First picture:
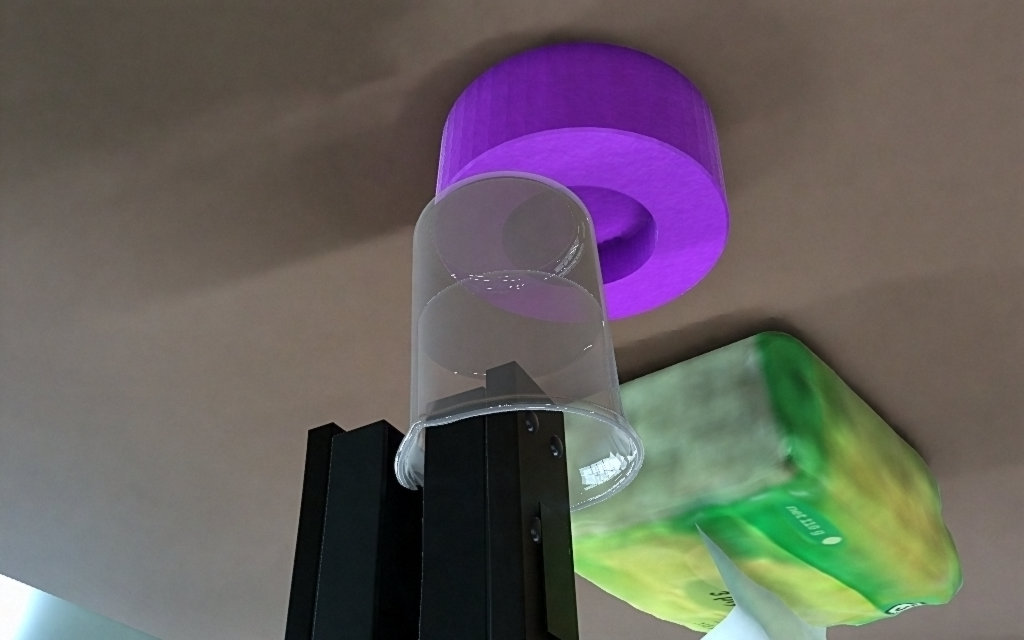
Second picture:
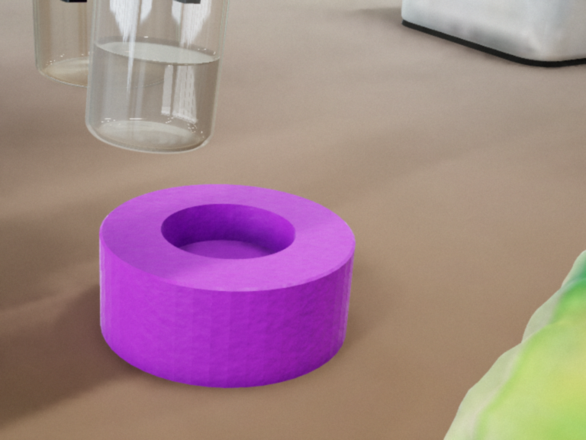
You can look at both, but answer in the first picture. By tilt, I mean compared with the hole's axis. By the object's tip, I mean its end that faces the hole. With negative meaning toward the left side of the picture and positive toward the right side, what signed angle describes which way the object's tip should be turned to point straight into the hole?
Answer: +5°
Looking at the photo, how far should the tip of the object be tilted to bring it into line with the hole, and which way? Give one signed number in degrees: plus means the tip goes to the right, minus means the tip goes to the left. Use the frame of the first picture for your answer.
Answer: 5°
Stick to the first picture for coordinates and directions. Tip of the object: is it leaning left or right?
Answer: Left.
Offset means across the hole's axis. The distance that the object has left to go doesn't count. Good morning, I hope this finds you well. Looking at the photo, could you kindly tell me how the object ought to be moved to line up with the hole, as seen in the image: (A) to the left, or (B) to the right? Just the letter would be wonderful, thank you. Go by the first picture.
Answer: B
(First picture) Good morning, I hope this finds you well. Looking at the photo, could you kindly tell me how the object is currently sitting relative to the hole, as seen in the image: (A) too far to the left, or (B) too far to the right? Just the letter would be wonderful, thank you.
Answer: A
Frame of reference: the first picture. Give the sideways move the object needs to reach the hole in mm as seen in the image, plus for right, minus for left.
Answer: +16 mm
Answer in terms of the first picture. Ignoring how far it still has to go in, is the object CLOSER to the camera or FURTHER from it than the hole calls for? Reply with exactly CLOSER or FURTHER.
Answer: CLOSER
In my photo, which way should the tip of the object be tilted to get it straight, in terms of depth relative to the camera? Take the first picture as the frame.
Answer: Toward the camera
